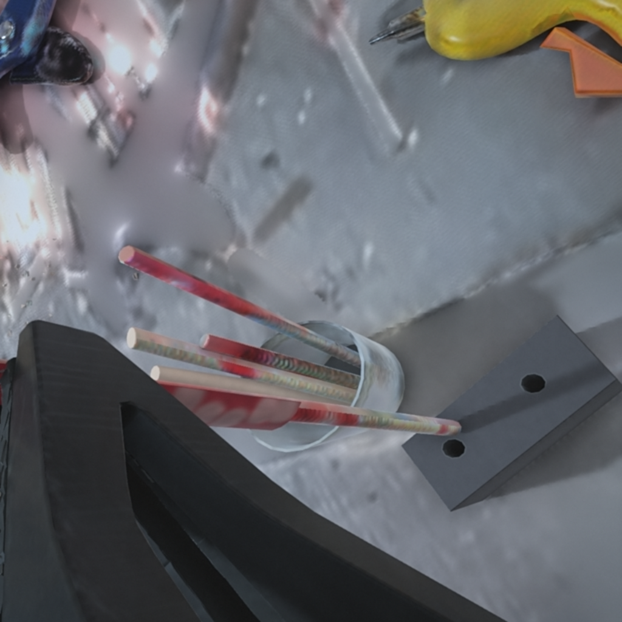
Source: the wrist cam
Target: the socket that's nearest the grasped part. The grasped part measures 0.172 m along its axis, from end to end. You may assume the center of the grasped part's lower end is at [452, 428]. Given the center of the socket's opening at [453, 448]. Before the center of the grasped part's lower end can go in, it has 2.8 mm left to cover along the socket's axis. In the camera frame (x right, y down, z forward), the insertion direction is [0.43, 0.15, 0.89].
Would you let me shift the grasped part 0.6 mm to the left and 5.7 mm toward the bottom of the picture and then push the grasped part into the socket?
No. Swing the grasped part's rear end 6.7 degrees to the right, pivoting on its leading end. Then make that move, and push it straight in.
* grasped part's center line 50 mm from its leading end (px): [372, 419]
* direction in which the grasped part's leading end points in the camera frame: [0.53, 0.17, 0.83]
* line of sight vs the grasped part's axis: 21.4 degrees
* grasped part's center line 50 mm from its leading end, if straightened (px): [396, 425]
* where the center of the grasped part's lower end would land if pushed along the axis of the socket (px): [455, 428]
